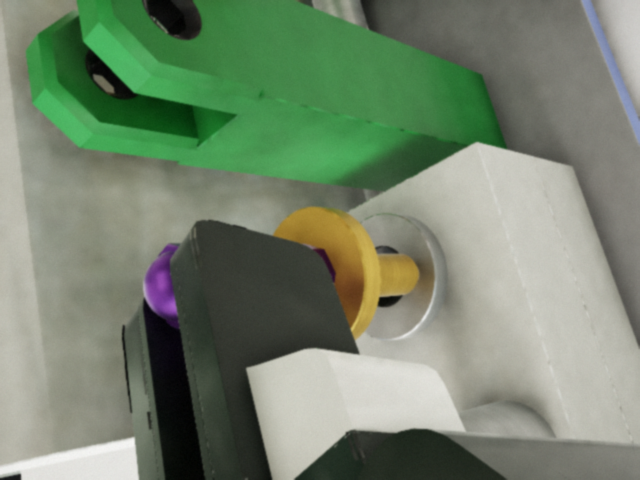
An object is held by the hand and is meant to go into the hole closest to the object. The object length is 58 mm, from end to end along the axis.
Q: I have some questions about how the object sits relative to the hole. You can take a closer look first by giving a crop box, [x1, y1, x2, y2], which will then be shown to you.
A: [330, 180, 580, 430]
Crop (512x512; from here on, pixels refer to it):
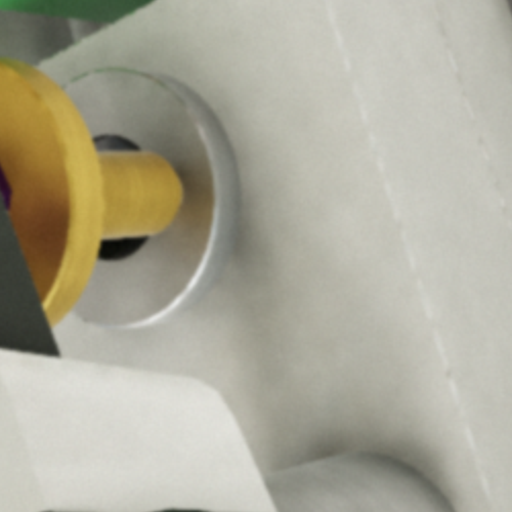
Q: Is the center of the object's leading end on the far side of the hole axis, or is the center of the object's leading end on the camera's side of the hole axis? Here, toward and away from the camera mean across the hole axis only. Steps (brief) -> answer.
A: Leading end at (163, 192), hole at (108, 197)
Gap along the axis ≈ 0.5 mm
Pushed straight in, it lands at (166, 192)
Its miss has a component of 57.8 px towards the camera
Scale that way ≈ 8.11 px/mm
Offset = 57.8 / 8.11 = 7.1 mm
Final answer: Camera's side
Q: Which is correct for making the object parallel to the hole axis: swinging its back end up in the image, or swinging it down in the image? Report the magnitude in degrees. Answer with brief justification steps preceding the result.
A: Leading end at (163, 192)
20 mm back along its center line: (24, 199)
If it were straight, that would be at (21, 193)
The difference has a component of 6.0 px down in the image
At about 11.74 px/mm, that's 6.0 / 11.74 = 0.5 mm
Its back end leans asin(0.5 / 20) = 1° that way, so its leading end points up in the image
Final answer: Up, 1 deg
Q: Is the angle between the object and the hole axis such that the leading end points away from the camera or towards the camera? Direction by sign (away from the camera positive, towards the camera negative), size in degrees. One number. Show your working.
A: Leading end at (163, 192)
20 mm back along its center line: (24, 199)
If it were straight, that would be at (21, 193)
The difference has a component of 2.6 px towards the camera
At about 8.63 px/mm, that's 2.6 / 8.63 = 0.3 mm
Its back end leans asin(0.3 / 20) = 1° that way, so its leading end points away from the camera
Final answer: 1
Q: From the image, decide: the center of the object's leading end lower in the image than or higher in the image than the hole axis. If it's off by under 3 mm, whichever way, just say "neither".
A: neither
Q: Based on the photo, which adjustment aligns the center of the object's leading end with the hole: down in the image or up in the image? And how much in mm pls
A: Down, 0.5 mm
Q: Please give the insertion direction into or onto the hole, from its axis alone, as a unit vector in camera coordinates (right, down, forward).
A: [0.70, 0.03, 0.71]
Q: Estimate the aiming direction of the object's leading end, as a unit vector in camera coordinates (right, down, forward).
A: [0.69, 0.01, 0.72]
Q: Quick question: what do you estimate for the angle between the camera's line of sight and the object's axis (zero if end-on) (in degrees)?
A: 36 deg
